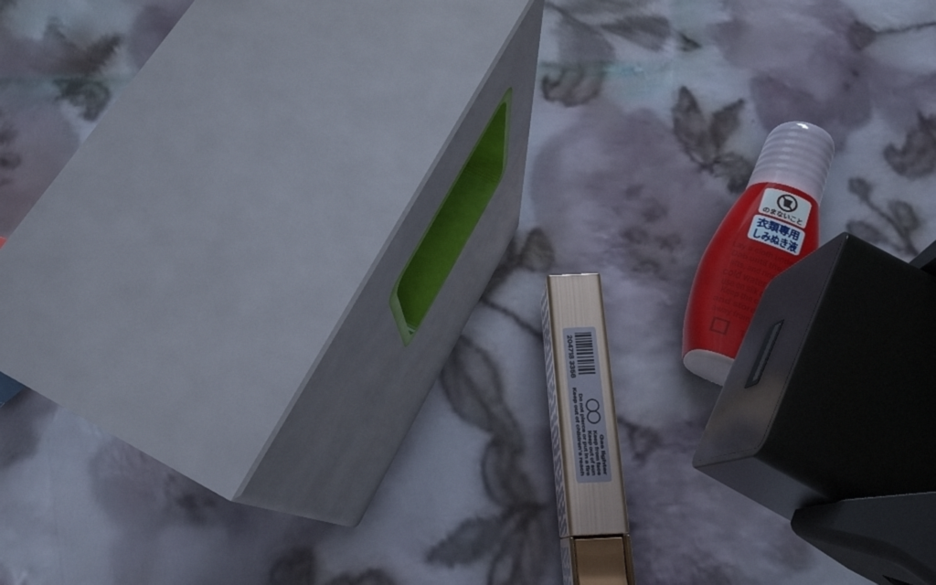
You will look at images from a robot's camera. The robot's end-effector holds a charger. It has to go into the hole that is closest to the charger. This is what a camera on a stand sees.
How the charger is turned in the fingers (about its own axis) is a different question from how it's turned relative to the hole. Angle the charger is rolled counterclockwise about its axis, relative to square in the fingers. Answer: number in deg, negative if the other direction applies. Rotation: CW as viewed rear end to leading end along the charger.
1

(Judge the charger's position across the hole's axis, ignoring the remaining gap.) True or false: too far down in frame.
False

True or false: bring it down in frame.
True

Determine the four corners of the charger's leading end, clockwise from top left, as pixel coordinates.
[766, 280], [850, 224], [759, 454], [685, 468]

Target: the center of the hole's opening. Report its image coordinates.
[456, 223]

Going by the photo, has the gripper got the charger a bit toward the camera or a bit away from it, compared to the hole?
A bit toward the camera, 7.8 mm.

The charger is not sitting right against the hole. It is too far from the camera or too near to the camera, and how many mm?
Too near to the camera, by 7.8 mm.

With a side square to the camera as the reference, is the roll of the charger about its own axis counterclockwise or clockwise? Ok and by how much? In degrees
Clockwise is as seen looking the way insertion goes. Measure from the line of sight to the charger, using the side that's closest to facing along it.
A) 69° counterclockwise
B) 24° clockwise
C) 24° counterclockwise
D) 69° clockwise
B

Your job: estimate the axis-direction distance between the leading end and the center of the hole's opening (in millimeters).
59.2 mm

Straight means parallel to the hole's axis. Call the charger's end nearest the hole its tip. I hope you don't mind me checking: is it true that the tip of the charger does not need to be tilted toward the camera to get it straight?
Yes

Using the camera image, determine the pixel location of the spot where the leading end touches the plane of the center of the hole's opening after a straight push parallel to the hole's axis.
[451, 211]

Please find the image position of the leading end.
[763, 353]

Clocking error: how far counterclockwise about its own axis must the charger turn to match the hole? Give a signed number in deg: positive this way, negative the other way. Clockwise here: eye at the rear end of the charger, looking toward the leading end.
1

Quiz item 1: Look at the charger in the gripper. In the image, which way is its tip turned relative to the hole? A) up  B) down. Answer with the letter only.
A

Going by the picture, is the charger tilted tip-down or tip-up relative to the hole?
tip-up

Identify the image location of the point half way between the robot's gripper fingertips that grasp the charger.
[858, 422]

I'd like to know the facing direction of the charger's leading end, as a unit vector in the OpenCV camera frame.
[-0.88, -0.48, 0.07]
